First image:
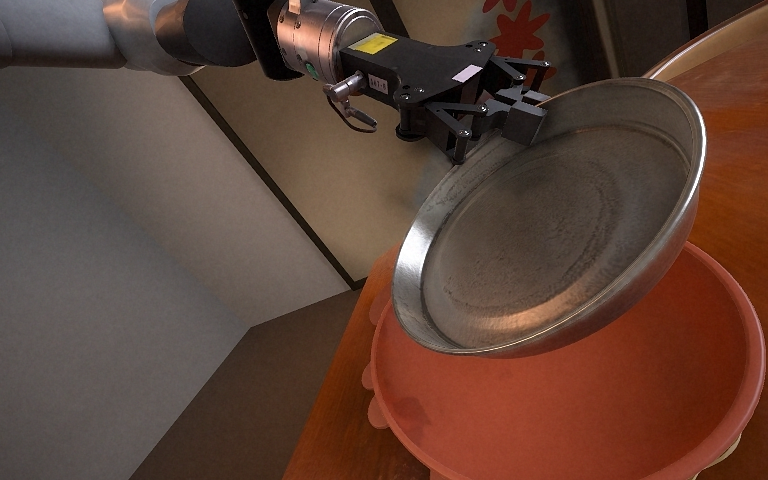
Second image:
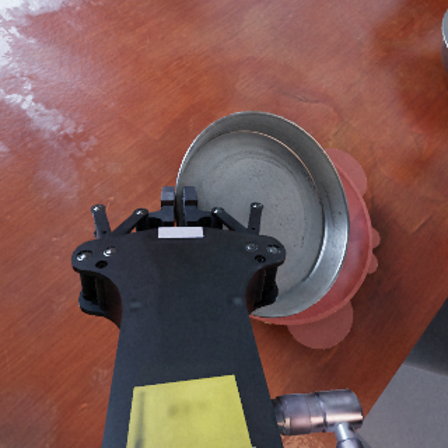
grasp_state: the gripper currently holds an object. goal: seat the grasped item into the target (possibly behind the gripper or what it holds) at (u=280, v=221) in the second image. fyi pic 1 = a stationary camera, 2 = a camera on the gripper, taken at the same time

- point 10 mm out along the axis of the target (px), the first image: (489, 287)
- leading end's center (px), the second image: (257, 211)
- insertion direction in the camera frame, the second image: [-0.11, 0.36, 0.93]
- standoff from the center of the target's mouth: 24.6 mm
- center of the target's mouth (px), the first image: (496, 300)
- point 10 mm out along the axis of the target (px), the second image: (284, 217)
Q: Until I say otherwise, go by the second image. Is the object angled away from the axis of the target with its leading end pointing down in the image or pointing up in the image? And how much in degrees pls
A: 7° up
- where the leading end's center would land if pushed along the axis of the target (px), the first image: (524, 267)
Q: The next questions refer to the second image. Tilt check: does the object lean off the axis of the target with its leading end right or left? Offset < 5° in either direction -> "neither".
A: left
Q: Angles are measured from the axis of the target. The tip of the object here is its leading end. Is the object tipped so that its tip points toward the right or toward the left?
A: Its tip points toward the left.
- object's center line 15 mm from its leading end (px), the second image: (268, 208)
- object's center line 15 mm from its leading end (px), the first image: (489, 216)
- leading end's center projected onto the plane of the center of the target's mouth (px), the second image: (249, 219)
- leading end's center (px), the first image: (508, 232)
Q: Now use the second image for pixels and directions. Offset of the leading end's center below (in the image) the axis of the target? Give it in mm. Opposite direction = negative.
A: -0.3
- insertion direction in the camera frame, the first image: [0.53, 0.77, 0.35]
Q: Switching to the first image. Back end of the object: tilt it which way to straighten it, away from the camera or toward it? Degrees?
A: Away from the camera, 7°
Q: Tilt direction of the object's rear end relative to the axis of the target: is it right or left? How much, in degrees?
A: 18° left
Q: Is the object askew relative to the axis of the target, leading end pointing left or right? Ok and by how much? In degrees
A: 18° right
